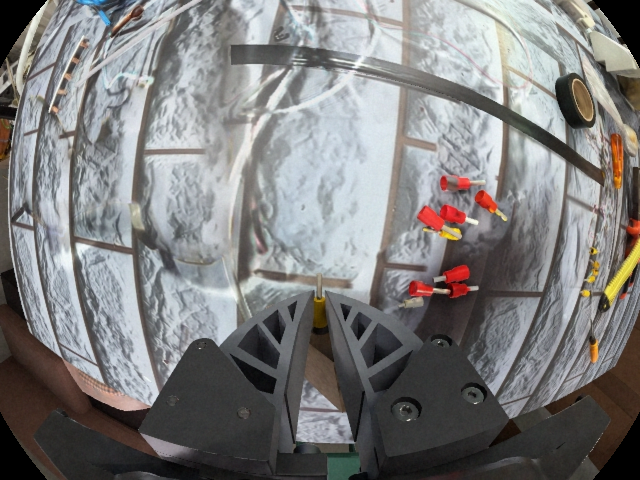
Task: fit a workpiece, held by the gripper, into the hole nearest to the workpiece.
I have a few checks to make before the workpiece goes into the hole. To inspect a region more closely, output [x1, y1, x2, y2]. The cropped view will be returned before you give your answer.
[280, 250, 380, 350]
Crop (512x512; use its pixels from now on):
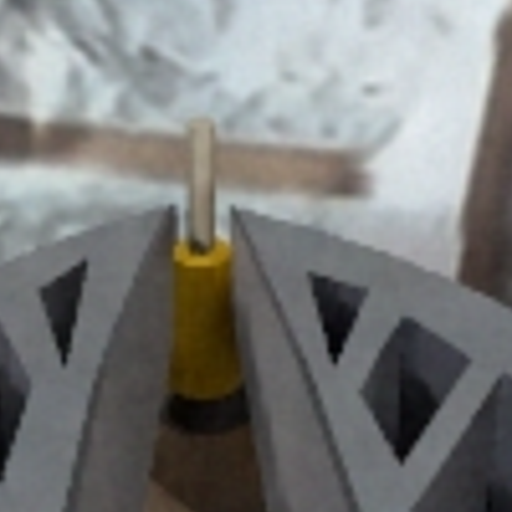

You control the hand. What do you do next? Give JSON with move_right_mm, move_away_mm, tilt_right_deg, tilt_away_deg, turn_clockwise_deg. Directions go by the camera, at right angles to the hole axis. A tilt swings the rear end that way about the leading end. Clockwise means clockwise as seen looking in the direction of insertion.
{"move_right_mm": 0.6, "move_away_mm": -0.5, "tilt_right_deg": -8, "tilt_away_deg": 5, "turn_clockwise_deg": 0}

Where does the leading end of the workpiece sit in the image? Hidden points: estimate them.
[203, 377]

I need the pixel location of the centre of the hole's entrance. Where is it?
[214, 403]

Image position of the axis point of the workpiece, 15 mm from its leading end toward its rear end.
[200, 244]

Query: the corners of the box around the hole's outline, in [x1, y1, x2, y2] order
[167, 378, 261, 429]

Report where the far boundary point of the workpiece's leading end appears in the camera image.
[200, 354]

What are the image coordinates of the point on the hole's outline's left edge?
[167, 411]

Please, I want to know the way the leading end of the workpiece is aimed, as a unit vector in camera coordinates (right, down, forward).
[0.02, 0.96, 0.27]

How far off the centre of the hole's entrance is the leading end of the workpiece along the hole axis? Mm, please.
2.9 mm

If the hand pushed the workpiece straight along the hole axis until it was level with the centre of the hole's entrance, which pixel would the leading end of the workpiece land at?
[208, 401]

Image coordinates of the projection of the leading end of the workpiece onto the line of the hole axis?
[209, 378]
